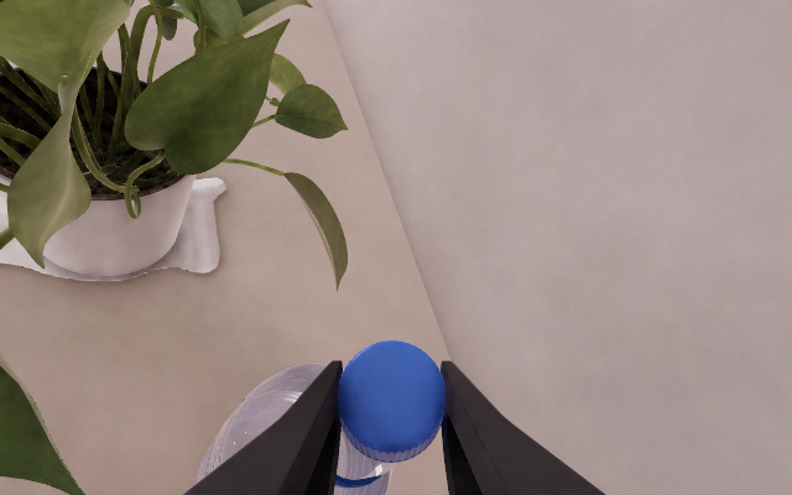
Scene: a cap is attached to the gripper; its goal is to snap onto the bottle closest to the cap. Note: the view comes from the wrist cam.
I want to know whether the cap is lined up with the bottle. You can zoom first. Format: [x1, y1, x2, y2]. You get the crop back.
[300, 245, 550, 495]
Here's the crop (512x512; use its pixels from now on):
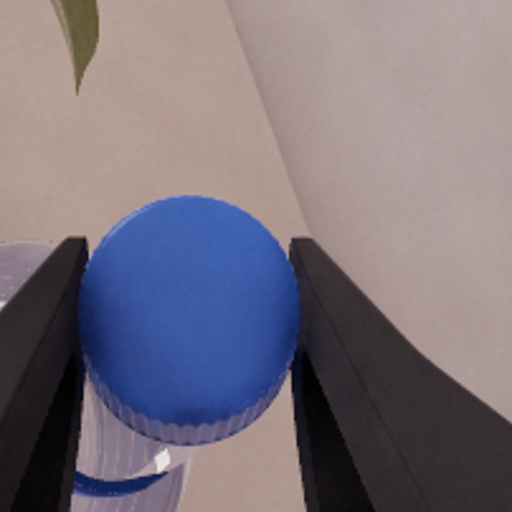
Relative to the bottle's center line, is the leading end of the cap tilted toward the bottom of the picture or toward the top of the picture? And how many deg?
Down, 12°
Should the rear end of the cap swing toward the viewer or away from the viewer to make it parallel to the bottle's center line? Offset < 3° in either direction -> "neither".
Away
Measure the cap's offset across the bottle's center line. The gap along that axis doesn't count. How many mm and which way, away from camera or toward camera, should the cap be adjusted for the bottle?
4.1 mm toward the camera.
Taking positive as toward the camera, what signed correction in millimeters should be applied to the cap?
+4.1 mm
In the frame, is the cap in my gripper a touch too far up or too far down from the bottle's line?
up
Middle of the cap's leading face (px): (187, 325)
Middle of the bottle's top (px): (145, 369)
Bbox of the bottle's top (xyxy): [60, 278, 223, 473]
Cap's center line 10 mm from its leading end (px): (189, 304)
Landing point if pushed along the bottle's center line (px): (161, 337)
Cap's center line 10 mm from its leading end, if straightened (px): (222, 309)
